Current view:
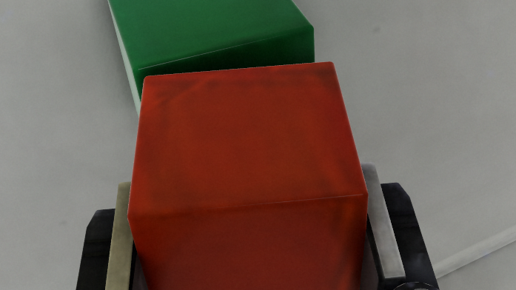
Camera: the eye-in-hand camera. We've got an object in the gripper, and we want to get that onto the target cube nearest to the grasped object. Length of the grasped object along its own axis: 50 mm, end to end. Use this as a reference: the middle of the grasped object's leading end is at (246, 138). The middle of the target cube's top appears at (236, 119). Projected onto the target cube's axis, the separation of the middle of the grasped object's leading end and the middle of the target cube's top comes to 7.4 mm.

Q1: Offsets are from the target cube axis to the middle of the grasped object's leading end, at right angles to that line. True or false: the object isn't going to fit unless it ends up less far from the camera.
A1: True
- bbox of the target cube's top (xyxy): [131, 25, 319, 203]
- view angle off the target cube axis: 40°
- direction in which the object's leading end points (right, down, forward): [-0.10, -0.66, 0.75]
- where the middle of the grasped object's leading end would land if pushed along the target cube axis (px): (238, 123)
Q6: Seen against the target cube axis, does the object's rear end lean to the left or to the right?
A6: left
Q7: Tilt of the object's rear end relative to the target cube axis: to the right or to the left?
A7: left
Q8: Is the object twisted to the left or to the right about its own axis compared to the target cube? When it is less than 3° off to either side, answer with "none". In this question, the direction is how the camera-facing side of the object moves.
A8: none
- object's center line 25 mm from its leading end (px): (251, 202)
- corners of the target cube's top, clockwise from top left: (131, 69), (316, 25), (319, 158), (165, 203)
